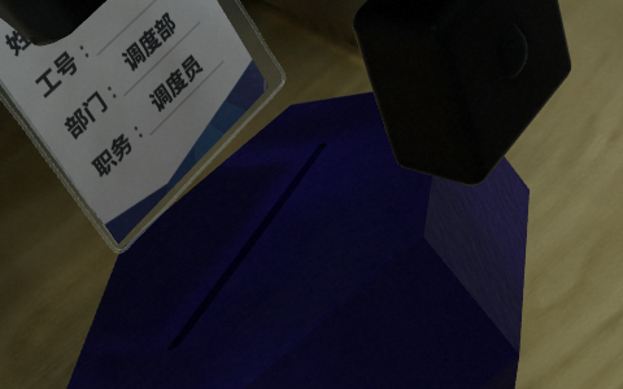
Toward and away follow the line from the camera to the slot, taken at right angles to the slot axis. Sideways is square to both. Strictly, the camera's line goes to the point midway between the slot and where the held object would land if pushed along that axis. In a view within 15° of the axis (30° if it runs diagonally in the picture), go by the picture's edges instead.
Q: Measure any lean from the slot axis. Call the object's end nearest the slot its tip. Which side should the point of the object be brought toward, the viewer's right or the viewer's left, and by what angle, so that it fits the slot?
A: The viewer's right, 7.0°
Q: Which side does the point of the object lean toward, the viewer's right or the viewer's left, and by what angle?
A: The viewer's left, 7.0°
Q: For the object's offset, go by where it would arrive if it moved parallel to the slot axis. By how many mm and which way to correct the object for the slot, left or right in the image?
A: 4.7 mm left
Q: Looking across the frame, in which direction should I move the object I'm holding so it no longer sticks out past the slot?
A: To the left.
